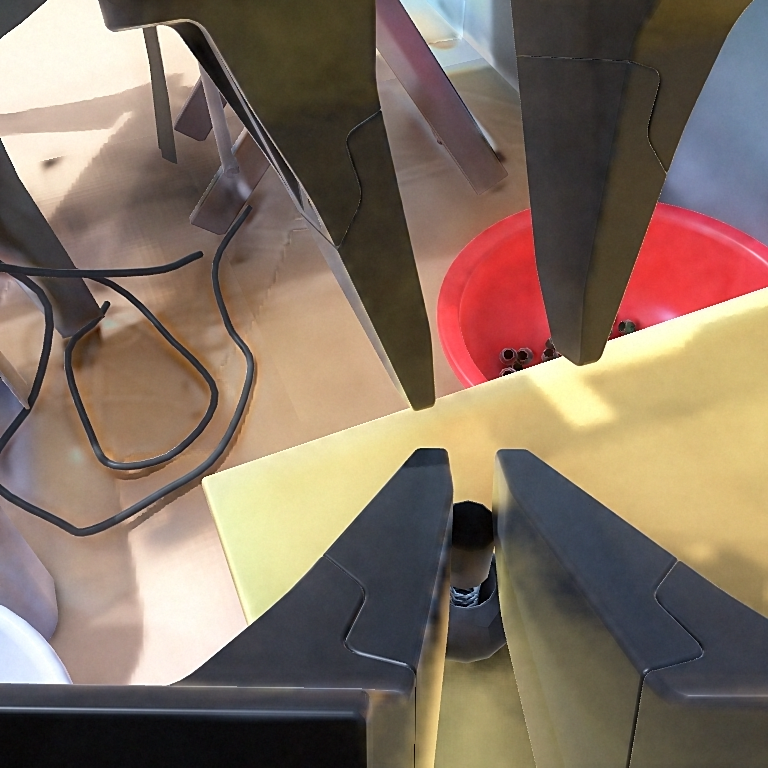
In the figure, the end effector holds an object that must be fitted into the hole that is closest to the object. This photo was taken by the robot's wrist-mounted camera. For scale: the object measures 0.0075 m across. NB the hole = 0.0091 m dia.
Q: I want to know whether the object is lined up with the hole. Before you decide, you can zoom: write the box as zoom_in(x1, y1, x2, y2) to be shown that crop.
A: zoom_in(390, 470, 560, 640)
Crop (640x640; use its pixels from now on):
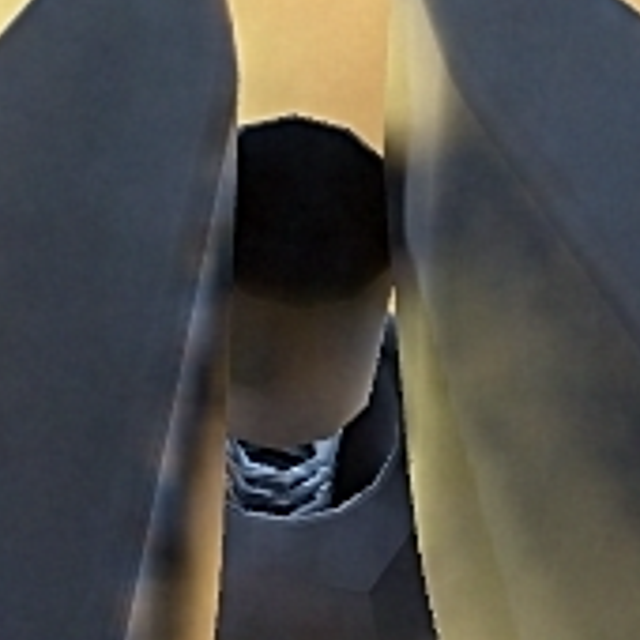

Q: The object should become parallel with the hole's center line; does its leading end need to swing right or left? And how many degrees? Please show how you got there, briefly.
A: Leading end at (275, 360)
10 mm back along its center line: (293, 239)
If it were straight, that would be at (286, 221)
The difference has a component of 8.0 px right
At about 27.98 px/mm, that's 8.0 / 27.98 = 0.3 mm
Its rear end leans asin(0.3 / 10) = 2° that way, so its leading end points left
So: Right, 2°

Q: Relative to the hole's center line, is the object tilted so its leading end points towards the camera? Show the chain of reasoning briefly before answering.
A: If it were straight, the object would be seen about 30° from end-on
It's seen about 26° from end-on
Its rear end leans 30 - 26 = 4° towards the camera, so its leading end points away from the camera
So: No
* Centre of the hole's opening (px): (283, 407)
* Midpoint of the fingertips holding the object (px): (279, 60)
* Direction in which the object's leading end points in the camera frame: [0.01, 0.61, 0.79]
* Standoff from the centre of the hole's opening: 4.2 mm
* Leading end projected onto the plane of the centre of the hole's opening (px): (271, 414)
